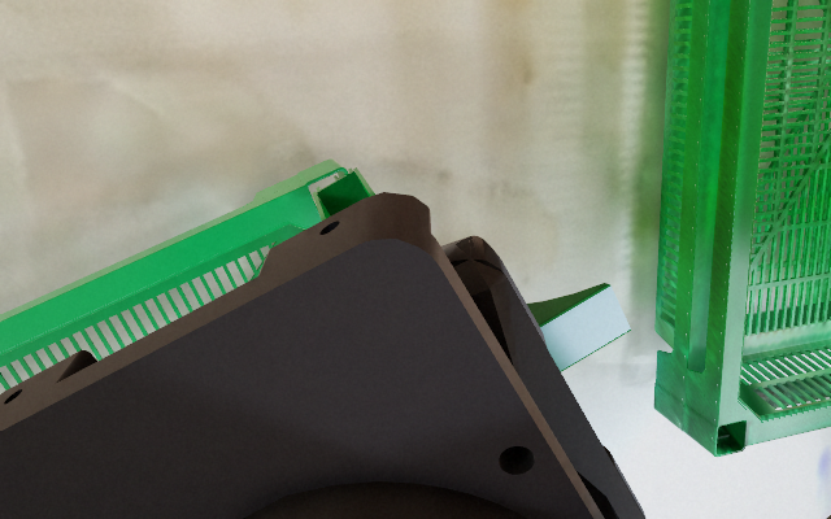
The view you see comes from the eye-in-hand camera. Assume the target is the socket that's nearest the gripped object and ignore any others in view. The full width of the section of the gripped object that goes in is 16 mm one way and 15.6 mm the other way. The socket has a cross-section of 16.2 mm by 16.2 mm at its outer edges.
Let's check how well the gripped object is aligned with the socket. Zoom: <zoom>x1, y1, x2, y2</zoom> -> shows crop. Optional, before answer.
<zoom>280, 130, 410, 260</zoom>
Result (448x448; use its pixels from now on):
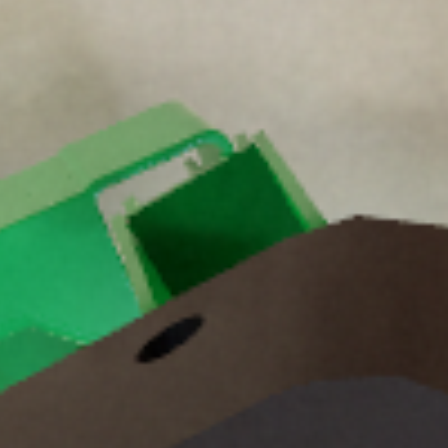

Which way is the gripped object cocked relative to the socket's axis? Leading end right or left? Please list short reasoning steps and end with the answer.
Leading end at (217, 224)
10 mm back along its center line: (228, 245)
If it were straight, that would be at (235, 241)
The difference has a component of 6.9 px left
At about 9.06 px/mm, that's 6.9 / 9.06 = 0.8 mm
Its tail end leans asin(0.8 / 10) = 5° that way, so its leading end points right
Answer: Right

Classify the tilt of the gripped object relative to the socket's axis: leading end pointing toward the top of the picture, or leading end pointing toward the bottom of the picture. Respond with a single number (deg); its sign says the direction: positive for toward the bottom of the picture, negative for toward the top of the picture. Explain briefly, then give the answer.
Leading end at (217, 224)
10 mm back along its center line: (228, 245)
If it were straight, that would be at (235, 241)
The difference has a component of 3.5 px toward the bottom of the picture
At about 9.04 px/mm, that's 3.5 / 9.04 = 0.4 mm
Its tail end leans asin(0.4 / 10) = 2° that way, so its leading end points toward the top of the picture
Answer: -2

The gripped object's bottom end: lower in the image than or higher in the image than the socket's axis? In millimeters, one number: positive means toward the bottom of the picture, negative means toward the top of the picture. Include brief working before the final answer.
Leading end at (217, 224), socket at (182, 228)
Gap along the axis ≈ 16.8 mm
Pushed straight in, it lands at (190, 198)
Its miss has a component of 29.4 px toward the top of the picture
Scale that way ≈ 8.31 px/mm
Offset = 29.4 / 8.31 = 3.5 mm
Answer: -3.5

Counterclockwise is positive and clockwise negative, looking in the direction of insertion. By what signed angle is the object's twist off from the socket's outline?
+7°

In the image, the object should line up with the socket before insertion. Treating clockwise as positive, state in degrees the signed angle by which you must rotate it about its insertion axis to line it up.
+7°

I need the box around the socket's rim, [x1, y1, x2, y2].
[92, 138, 269, 316]

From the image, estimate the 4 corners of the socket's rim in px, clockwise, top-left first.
(92, 194), (217, 138), (269, 260), (147, 316)

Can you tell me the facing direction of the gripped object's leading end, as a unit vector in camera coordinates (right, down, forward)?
[-0.21, -0.31, 0.93]

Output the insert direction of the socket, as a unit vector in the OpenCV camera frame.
[-0.28, -0.27, 0.92]

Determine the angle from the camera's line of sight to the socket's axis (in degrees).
15°

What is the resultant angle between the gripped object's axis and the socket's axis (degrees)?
5°
